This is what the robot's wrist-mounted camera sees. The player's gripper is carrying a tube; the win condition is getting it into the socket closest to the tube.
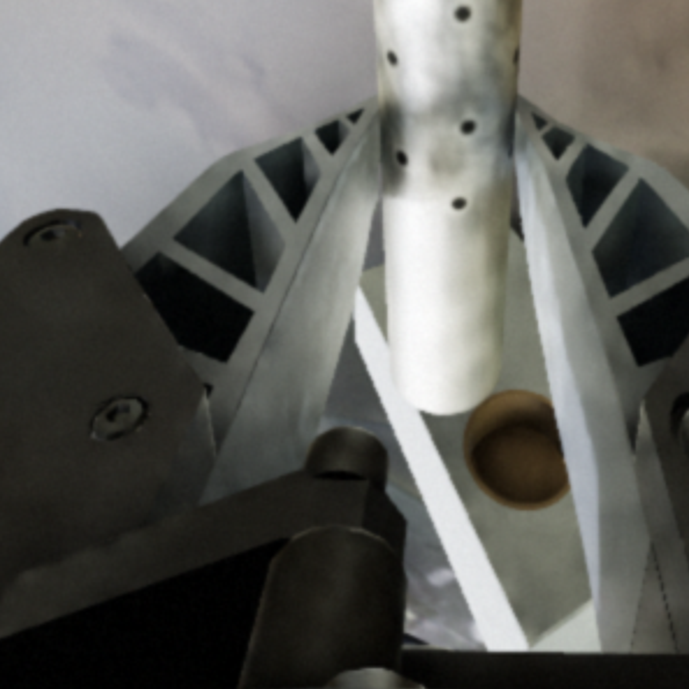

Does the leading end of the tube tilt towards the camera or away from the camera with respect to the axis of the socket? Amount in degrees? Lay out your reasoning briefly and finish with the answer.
Leading end at [445, 362]
50 mm back along its center line: [447, 163]
If it were straight, that would be at [453, 169]
The difference has a component of 5.2 px away from the camera
At about 3.72 px/mm, that's 5.2 / 3.72 = 1.4 mm
Its back end leans asin(1.4 / 50) = 2° that way, so its leading end points towards the camera
Answer: 2° towards
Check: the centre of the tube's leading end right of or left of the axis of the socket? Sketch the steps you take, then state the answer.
Leading end at [445, 362], socket at [521, 445]
Gap along the axis ≈ 35.2 mm
Pushed straight in, it lands at [441, 464]
Its miss has a component of 78.0 px left
Scale that way ≈ 4.3 px/mm
Offset = 78.0 / 4.3 = 18.1 mm
Answer: left
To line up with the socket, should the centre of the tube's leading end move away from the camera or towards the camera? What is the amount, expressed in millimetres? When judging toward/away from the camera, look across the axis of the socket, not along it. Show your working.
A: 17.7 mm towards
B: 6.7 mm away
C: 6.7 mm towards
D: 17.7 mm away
Leading end at [445, 362], socket at [521, 445]
Gap along the axis ≈ 35.2 mm
Pushed straight in, it lands at [441, 464]
Its miss has a component of 29.5 px towards the camera
Scale that way ≈ 4.41 px/mm
Offset = 29.5 / 4.41 = 6.7 mm
Answer: B
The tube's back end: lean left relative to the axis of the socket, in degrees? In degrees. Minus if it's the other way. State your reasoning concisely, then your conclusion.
Leading end at [445, 362]
50 mm back along its center line: [447, 163]
If it were straight, that would be at [453, 169]
The difference has a component of 6.9 px left
At about 5.72 px/mm, that's 6.9 / 5.72 = 1.2 mm
Its back end leans asin(1.2 / 50) = 1° that way, so its leading end points right
Answer: +1
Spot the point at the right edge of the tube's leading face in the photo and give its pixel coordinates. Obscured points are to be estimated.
[501, 368]
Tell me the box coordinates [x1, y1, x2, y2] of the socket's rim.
[468, 394, 575, 504]
